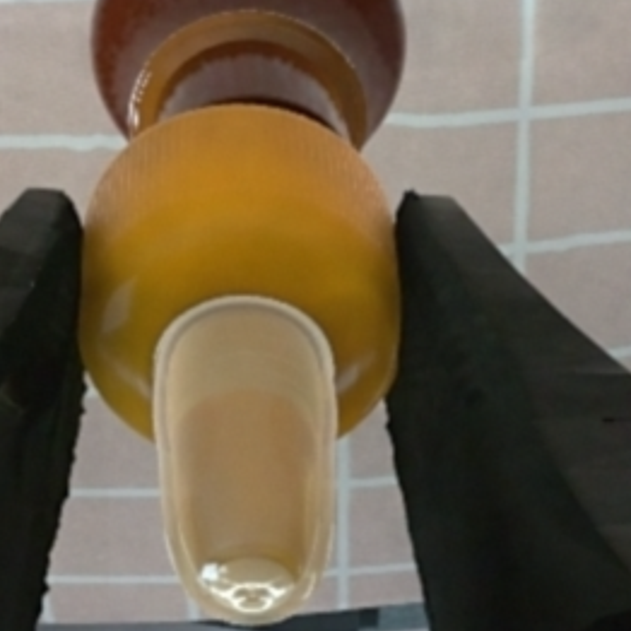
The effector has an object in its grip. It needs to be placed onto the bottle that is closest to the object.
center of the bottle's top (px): (252, 190)
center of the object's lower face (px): (238, 242)
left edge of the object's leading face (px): (84, 243)
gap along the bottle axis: 1.67 cm
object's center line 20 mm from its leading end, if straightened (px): (239, 355)
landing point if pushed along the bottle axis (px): (237, 169)
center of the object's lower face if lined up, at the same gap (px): (255, 264)

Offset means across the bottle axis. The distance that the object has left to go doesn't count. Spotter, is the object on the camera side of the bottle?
Yes

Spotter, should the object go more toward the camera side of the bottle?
No

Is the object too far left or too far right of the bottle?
left

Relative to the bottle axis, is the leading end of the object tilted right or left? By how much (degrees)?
0°

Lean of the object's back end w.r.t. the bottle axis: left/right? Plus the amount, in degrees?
0°

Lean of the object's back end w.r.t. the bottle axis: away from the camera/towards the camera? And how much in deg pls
1° towards

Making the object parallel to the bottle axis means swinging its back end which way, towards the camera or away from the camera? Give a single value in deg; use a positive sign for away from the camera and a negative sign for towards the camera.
+1
